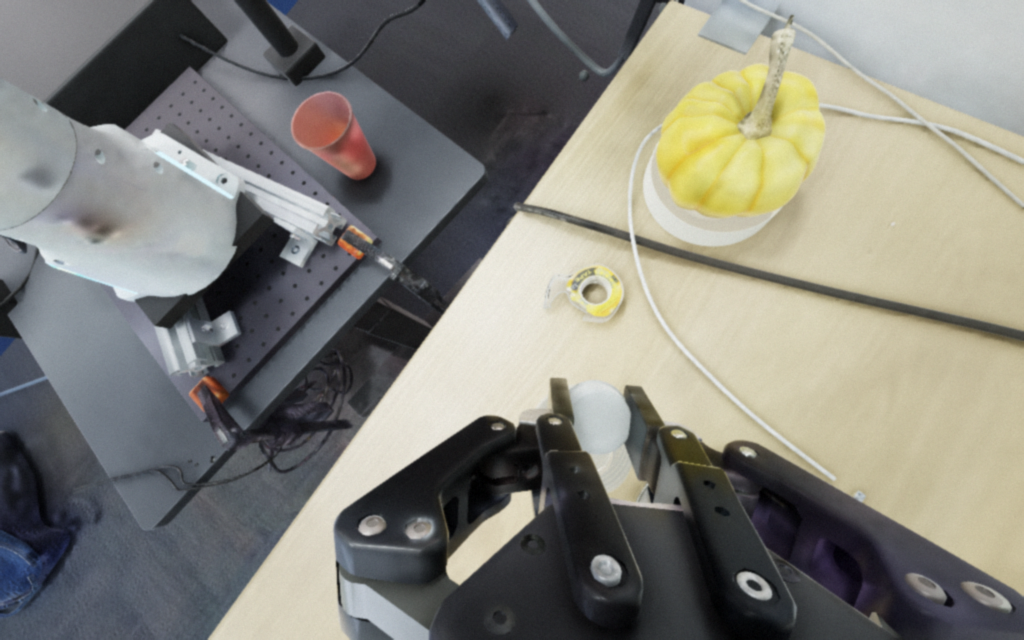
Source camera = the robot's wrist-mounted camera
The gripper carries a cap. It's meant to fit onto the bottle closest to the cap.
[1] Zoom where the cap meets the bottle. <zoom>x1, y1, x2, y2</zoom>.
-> <zoom>500, 300, 690, 490</zoom>
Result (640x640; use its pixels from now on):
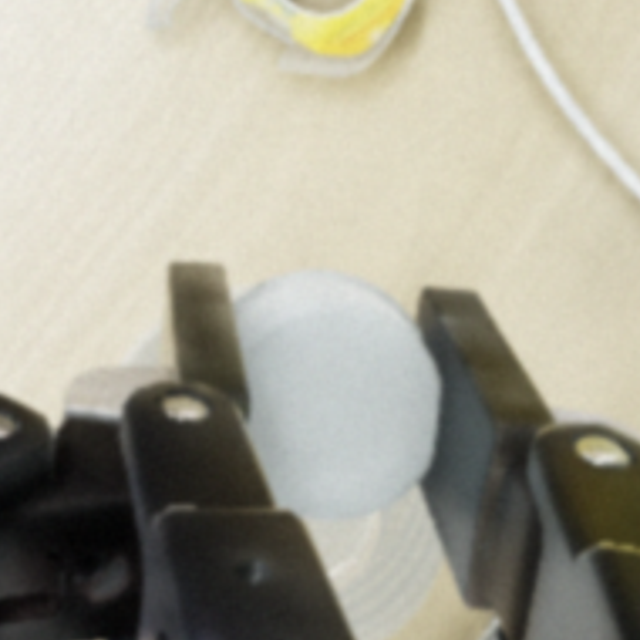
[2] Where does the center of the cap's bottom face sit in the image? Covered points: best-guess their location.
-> (315, 382)
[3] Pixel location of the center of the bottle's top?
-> (284, 499)
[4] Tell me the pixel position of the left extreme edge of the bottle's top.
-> (194, 497)
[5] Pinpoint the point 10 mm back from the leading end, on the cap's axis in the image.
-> (328, 406)
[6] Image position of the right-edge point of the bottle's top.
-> (376, 500)
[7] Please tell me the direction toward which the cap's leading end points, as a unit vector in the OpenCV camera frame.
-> [0.06, -0.05, 1.00]
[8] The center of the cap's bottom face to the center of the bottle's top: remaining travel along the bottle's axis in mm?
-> Hard to tell from nearly end-on: probably 13 to 33 mm. A side view would settle it.
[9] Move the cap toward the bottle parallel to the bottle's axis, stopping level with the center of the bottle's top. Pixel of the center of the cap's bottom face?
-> (304, 375)
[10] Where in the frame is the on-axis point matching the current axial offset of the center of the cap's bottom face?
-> (293, 523)
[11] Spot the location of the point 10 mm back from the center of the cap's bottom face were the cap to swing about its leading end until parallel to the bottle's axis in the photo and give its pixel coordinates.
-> (321, 385)
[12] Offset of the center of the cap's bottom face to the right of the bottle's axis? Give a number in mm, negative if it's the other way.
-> +3.5
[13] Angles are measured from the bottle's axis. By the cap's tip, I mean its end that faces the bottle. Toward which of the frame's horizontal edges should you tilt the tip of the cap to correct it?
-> Toward the bottom edge
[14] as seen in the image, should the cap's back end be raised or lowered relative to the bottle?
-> it should be raised.
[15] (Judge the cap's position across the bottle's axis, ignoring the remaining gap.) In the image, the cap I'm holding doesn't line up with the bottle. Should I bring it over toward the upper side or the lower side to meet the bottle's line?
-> lower
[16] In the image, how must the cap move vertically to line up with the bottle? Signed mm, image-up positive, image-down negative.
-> -17.3 mm
